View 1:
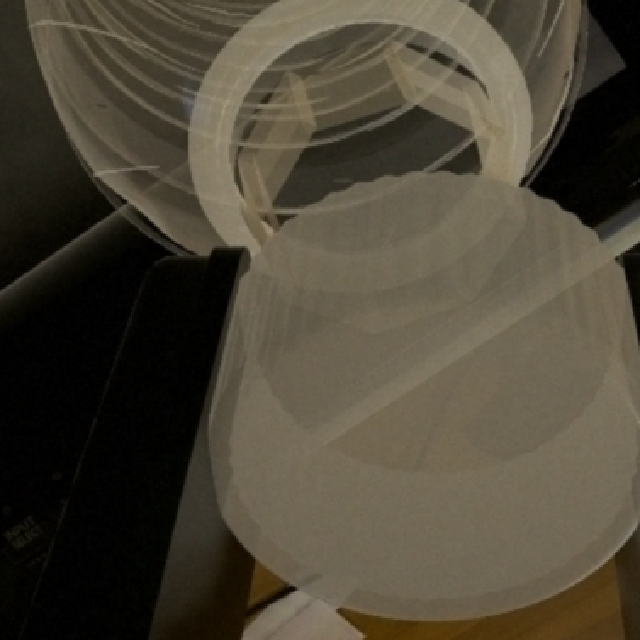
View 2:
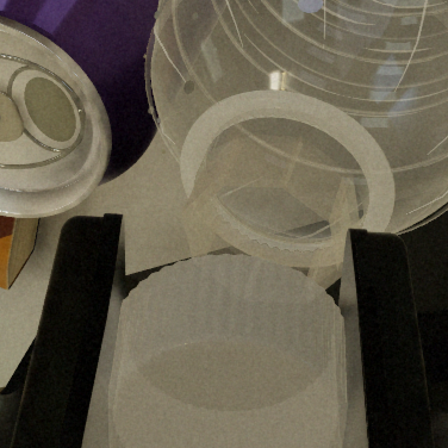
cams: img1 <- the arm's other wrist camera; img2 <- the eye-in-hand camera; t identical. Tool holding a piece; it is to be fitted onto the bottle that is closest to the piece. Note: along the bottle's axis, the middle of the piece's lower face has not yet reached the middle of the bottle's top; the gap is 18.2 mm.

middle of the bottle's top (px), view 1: (391, 216)
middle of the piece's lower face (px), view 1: (436, 345)
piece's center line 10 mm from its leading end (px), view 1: (435, 442)
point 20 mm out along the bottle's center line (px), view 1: (446, 358)
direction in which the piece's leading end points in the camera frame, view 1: [-0.03, -0.57, 0.82]
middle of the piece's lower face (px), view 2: (230, 341)
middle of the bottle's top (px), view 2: (264, 243)
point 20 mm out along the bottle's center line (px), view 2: (224, 352)
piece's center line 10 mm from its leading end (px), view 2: (226, 404)
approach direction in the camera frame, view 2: [0.21, -0.54, 0.82]
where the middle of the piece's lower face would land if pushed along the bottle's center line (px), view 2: (266, 243)
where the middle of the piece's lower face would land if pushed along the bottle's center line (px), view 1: (388, 218)
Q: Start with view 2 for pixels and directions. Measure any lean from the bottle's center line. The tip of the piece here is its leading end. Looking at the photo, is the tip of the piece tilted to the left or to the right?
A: To the left.
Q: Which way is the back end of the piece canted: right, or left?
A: It's canted right.
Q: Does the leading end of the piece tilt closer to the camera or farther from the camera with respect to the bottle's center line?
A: farther
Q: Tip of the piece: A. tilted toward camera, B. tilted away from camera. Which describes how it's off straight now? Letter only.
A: B
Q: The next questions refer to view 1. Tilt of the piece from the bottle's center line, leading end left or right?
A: right
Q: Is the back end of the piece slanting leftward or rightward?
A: It slants leftward.
